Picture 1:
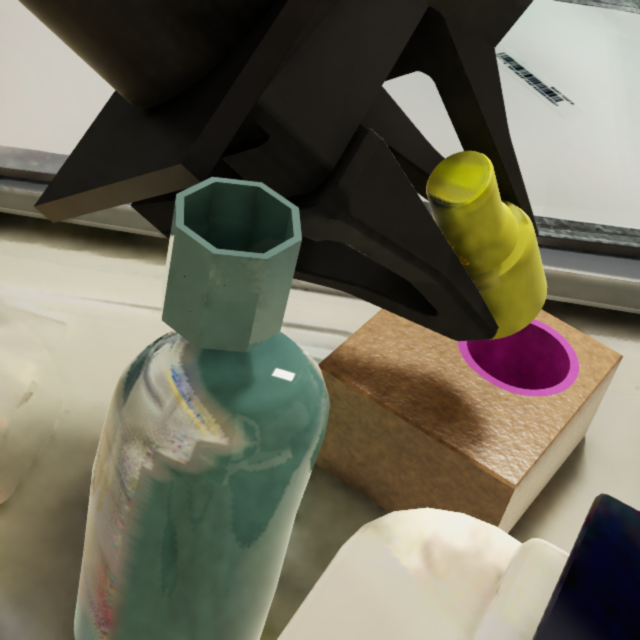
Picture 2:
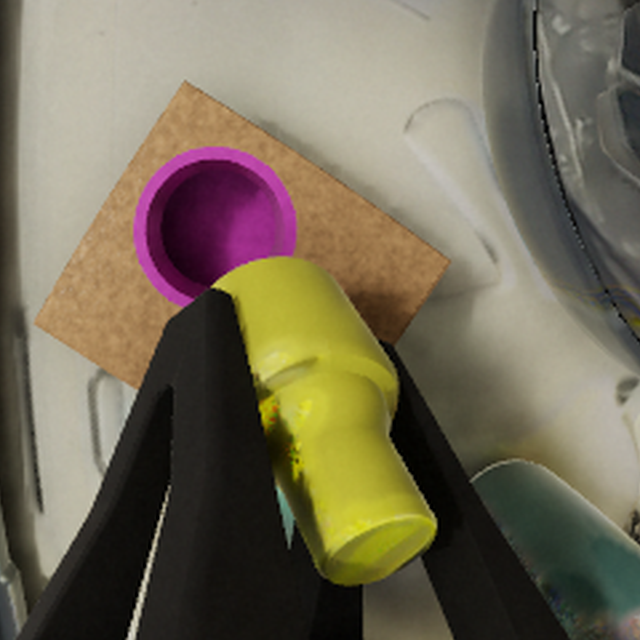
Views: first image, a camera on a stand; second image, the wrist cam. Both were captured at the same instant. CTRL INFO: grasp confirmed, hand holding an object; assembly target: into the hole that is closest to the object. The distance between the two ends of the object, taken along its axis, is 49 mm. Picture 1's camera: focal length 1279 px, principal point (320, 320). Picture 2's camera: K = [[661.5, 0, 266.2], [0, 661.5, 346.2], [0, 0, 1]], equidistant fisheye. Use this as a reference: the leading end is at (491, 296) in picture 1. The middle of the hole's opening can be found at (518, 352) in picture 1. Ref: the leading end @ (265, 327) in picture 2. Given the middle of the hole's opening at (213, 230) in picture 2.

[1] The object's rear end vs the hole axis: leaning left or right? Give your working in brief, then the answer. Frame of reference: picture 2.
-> Leading end at (265, 327)
30 mm back along its center line: (327, 449)
If it were straight, that would be at (276, 365)
The difference has a component of 54.6 px right
At about 7.47 px/mm, that's 54.6 / 7.47 = 7.3 mm
Its rear end leans asin(7.3 / 30) = 14° that way, so its leading end points left
Final answer: Right
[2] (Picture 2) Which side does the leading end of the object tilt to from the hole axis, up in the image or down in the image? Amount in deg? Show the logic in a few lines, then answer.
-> Leading end at (265, 327)
30 mm back along its center line: (327, 449)
If it were straight, that would be at (276, 365)
The difference has a component of 93.5 px down in the image
At about 7.19 px/mm, that's 93.5 / 7.19 = 13.0 mm
Its rear end leans asin(13.0 / 30) = 26° that way, so its leading end points up in the image
Final answer: Up, 26 degrees
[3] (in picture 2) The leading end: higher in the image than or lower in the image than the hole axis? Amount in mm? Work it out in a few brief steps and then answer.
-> Leading end at (265, 327), hole at (213, 230)
Gap along the axis ≈ 25.8 mm
Pushed straight in, it lands at (259, 307)
Its miss has a component of 77.1 px down in the image
Scale that way ≈ 4.77 px/mm
Offset = 77.1 / 4.77 = 16.2 mm
Final answer: Lower, 16.2 mm
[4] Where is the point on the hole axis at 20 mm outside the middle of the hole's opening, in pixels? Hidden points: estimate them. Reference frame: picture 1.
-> (540, 298)
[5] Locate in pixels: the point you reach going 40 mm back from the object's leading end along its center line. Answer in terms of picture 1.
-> (464, 200)
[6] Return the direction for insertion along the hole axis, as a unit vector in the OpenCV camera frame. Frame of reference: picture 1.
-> [-0.19, 0.74, 0.65]
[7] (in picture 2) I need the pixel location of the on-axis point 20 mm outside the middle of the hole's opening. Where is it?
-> (210, 232)
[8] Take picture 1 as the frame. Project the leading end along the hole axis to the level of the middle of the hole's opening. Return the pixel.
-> (465, 366)
